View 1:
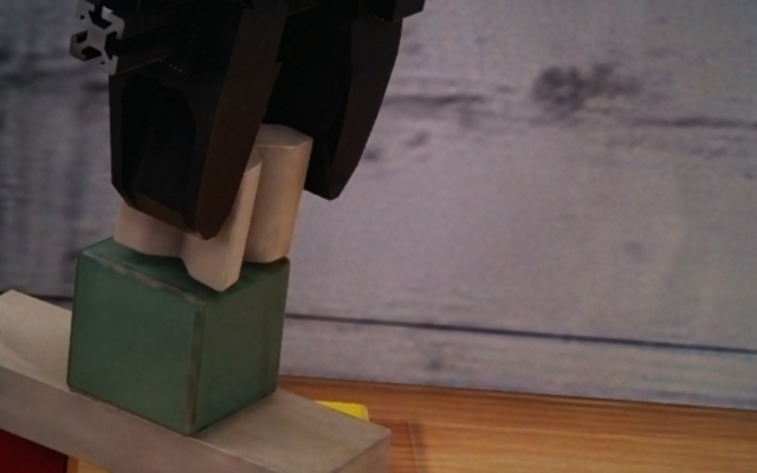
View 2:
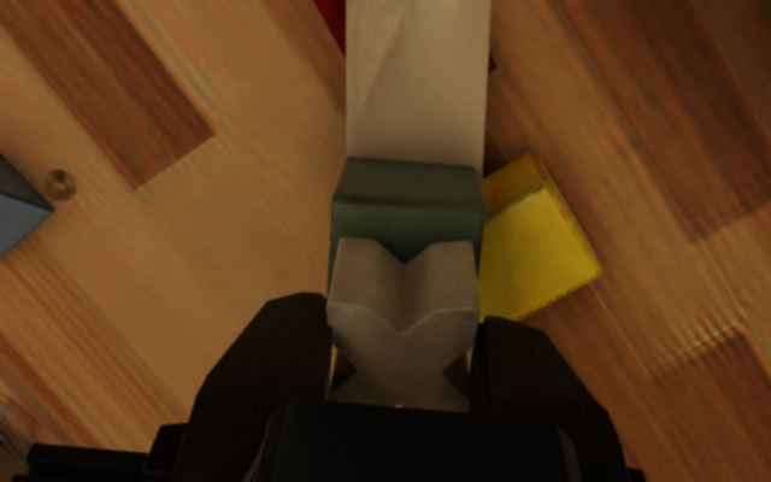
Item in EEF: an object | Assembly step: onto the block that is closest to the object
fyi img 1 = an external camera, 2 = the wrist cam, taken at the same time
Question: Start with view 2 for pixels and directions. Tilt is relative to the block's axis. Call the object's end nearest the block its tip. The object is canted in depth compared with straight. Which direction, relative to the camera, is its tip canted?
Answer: Toward the camera
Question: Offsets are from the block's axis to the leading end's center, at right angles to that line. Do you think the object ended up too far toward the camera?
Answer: No
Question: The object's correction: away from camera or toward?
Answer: Toward the camera.
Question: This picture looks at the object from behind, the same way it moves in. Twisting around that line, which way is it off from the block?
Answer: Counterclockwise.
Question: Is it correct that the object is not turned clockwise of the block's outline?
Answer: Yes
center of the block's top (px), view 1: (185, 252)
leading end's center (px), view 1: (202, 247)
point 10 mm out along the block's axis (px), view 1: (190, 203)
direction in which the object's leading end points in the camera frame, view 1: [-0.20, 0.88, 0.44]
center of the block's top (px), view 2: (403, 275)
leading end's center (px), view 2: (403, 296)
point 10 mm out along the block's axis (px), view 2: (402, 296)
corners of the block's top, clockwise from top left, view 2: (331, 194), (488, 206), (470, 351), (323, 339)
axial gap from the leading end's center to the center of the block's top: 2.1 mm
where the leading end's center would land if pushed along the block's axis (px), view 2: (403, 292)
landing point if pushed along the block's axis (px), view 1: (201, 257)
